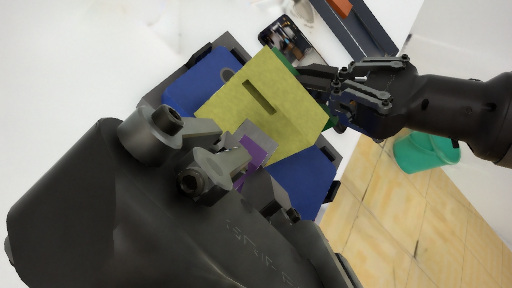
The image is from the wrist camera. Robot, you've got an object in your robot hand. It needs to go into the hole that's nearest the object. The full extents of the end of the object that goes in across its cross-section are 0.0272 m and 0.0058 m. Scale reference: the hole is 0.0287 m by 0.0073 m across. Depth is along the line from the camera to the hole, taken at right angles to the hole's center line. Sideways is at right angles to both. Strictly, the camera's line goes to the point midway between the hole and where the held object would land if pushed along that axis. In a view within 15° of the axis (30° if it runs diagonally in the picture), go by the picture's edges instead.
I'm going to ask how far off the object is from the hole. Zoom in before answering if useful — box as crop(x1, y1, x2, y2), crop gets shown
crop(210, 30, 350, 170)
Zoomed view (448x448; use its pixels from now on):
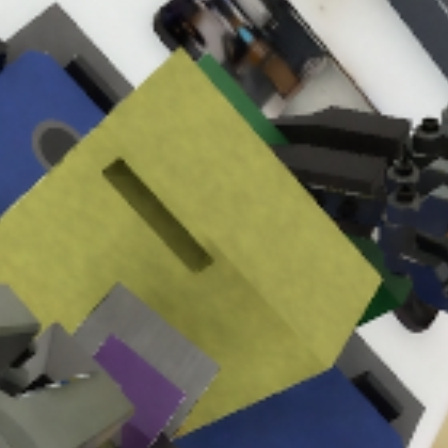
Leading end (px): [164, 329]
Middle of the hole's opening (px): [158, 217]
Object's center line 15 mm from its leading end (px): [129, 375]
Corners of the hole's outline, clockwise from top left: [100, 172], [119, 155], [215, 261], [194, 275]
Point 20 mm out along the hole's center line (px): [108, 274]
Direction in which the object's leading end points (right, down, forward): [0.47, -0.61, 0.64]
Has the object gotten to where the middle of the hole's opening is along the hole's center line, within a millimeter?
No
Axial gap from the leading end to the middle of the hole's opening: 13.6 mm
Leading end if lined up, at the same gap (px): [124, 255]
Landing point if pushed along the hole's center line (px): [195, 290]
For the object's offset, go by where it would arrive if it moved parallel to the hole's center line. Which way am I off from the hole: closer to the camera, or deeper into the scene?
Deeper into the scene.
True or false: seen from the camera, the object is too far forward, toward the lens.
False
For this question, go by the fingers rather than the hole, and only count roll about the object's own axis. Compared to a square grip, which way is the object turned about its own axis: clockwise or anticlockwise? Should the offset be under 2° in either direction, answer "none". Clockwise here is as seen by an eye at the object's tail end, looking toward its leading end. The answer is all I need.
Anticlockwise
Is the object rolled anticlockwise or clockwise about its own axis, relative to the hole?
Anticlockwise
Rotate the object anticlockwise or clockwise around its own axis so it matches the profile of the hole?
Clockwise
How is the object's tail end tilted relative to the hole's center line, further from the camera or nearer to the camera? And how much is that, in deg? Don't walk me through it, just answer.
Nearer, 2°
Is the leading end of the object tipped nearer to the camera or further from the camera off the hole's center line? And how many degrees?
Further, 2°
